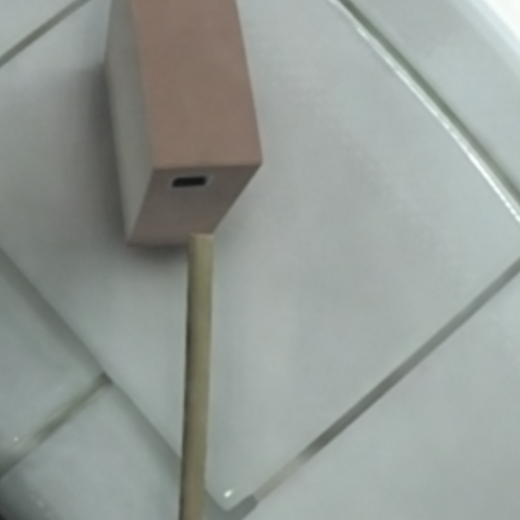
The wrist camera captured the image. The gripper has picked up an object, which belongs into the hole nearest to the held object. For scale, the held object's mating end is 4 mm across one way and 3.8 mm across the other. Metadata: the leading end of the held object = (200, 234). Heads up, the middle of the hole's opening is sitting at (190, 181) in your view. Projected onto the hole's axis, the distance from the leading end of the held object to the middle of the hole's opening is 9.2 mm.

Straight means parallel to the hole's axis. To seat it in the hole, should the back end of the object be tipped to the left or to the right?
right
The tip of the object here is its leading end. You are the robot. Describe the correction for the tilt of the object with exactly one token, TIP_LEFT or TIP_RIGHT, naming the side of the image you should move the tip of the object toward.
TIP_LEFT
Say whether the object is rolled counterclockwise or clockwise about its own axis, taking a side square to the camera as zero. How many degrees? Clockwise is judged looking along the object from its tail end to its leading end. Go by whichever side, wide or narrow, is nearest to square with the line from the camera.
Unclear from this view: somewhere between 23.0° clockwise and 10.0° counterclockwise. A closer look or another angle would help.
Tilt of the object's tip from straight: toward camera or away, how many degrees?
Toward, 14.6°
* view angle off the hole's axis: 73.3°
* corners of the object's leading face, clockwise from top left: (188, 234), (211, 234), (213, 235), (189, 234)
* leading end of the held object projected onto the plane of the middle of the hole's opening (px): (194, 181)
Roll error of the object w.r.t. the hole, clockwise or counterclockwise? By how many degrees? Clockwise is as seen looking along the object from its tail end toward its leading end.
Unclear from this view: somewhere between 22.0° clockwise and 11.0° counterclockwise. I'd look again from closer, or from another side.
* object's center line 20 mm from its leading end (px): (197, 354)
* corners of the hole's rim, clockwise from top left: (174, 177), (210, 175), (205, 185), (170, 187)
